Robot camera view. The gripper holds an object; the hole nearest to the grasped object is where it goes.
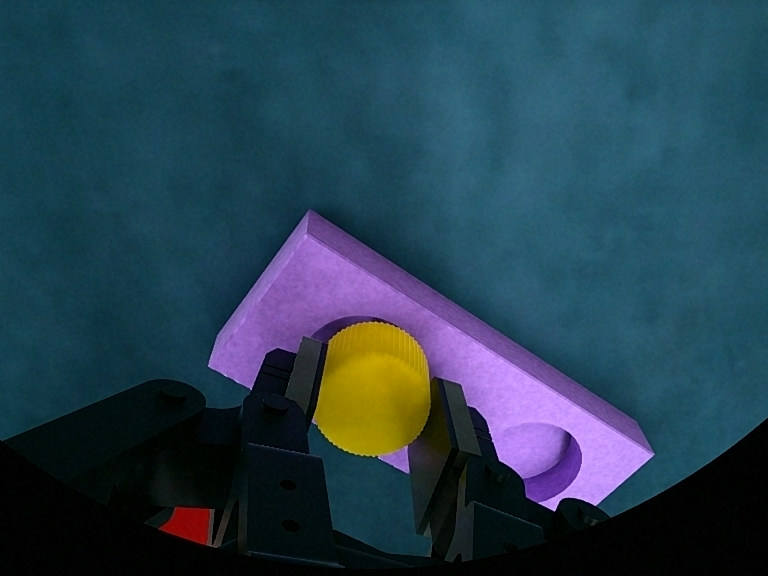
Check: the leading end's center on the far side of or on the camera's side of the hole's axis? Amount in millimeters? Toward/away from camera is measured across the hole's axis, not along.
0 mm
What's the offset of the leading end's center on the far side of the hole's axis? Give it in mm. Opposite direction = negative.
0
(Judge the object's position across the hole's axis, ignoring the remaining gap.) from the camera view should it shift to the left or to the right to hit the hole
to the left
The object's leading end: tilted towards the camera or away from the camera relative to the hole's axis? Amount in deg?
8 deg away
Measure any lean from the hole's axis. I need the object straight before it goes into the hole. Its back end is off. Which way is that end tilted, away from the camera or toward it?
Toward the camera.
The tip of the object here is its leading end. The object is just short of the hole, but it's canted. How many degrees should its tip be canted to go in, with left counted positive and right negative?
+3°
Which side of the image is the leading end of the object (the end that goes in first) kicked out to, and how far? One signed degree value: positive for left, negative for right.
-3°
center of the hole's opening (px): [359, 367]
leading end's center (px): [373, 372]
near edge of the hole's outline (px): [357, 315]
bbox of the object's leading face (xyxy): [317, 320, 428, 420]
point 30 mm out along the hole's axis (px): [361, 440]
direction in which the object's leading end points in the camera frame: [0.02, -0.34, 0.94]
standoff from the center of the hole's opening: 3 mm
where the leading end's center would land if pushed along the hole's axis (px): [372, 365]
